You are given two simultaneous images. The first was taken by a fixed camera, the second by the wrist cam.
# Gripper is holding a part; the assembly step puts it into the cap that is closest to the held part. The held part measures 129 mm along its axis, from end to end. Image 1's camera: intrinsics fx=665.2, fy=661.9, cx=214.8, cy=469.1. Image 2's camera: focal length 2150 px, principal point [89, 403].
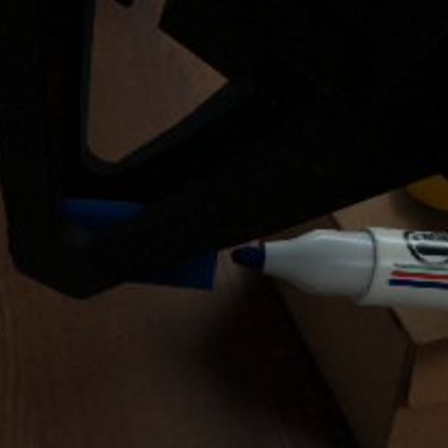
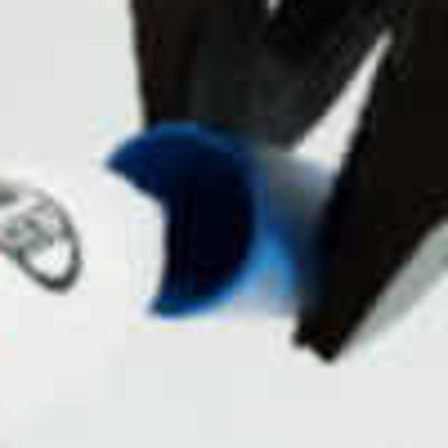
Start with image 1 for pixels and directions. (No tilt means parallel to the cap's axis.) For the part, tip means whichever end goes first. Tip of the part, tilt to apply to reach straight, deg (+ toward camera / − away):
-13°
